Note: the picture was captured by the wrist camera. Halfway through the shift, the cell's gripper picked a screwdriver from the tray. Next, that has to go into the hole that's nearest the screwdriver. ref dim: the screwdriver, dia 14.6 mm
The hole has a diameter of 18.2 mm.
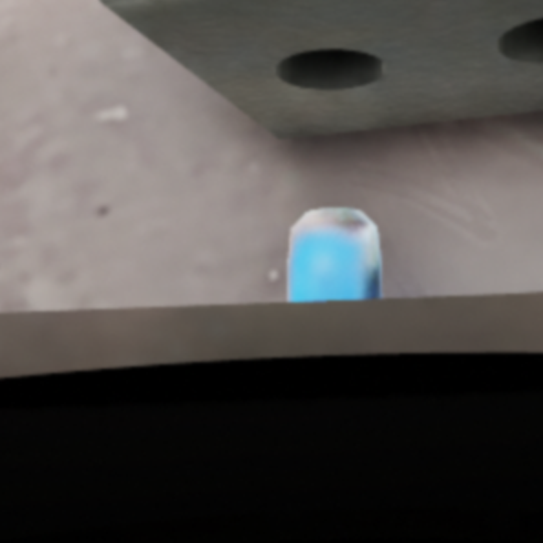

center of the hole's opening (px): (330, 70)
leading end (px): (333, 210)
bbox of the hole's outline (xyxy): [274, 49, 386, 89]
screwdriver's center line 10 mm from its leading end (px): (334, 273)
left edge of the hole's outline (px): (274, 71)
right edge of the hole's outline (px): (386, 69)
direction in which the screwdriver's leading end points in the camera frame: [0.00, -0.99, 0.16]
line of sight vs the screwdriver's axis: 79°
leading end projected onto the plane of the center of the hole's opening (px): (332, 65)

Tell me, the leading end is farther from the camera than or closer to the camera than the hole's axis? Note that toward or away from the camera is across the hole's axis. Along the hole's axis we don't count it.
closer

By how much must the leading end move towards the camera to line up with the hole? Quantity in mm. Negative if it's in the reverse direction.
-2

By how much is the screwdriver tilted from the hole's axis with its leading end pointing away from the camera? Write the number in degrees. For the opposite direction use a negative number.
-1

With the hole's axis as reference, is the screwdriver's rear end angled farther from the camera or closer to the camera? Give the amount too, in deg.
farther, 1°
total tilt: 1°
